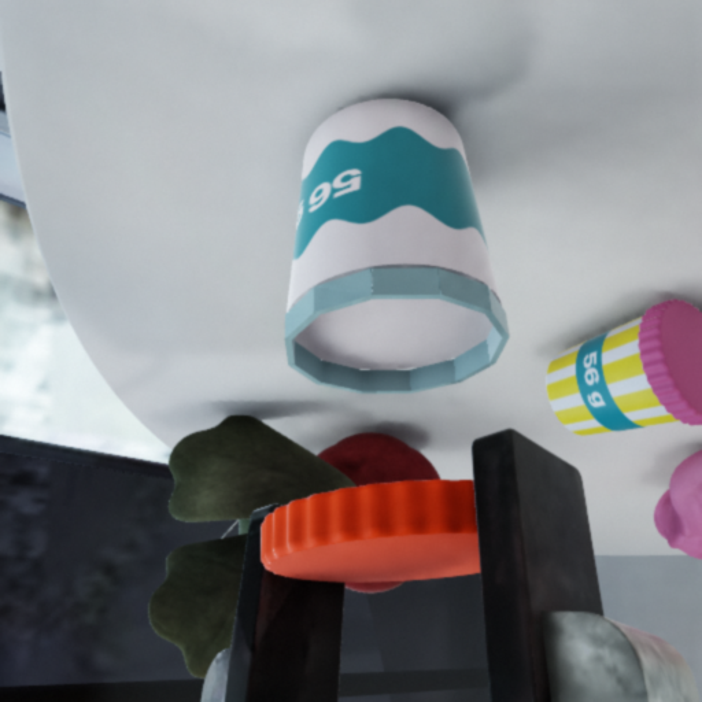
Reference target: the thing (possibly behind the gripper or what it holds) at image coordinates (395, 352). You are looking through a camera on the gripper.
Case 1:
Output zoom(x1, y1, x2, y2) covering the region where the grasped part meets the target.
zoom(200, 240, 610, 650)
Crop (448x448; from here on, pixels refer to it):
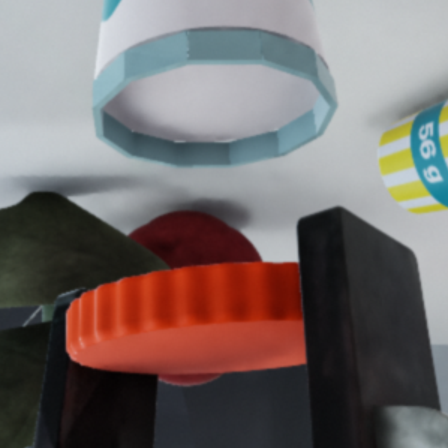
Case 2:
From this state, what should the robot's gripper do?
Move the grasped part 1.0 mm toward the camera. Then guide it straight on.
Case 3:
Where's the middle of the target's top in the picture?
(213, 122)
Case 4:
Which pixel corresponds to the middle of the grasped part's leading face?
(222, 303)
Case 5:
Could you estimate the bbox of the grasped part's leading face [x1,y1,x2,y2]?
[66, 259, 380, 333]
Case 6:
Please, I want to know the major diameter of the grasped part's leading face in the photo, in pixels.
314 px
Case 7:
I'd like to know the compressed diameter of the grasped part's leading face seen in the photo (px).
70 px
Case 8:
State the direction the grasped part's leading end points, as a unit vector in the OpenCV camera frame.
[-0.05, -0.89, 0.46]
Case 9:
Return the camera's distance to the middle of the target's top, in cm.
13.2 cm
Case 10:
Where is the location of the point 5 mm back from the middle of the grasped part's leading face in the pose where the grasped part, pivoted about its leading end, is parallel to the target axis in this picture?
(224, 334)
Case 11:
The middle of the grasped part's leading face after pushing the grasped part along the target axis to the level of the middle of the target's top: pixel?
(211, 125)
